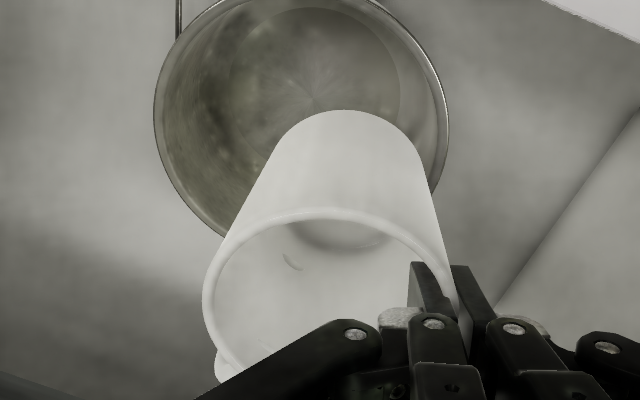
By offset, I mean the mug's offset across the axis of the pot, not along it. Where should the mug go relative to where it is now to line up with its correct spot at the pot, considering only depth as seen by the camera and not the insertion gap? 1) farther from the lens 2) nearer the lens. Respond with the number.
2

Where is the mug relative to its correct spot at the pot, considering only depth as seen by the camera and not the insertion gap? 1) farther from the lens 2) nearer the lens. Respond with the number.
1

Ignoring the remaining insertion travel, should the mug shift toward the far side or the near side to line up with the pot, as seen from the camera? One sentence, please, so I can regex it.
It should shift toward the near side.

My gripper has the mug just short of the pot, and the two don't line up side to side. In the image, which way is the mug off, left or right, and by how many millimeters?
Right, 22.8 mm

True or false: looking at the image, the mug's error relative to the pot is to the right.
True

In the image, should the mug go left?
Yes
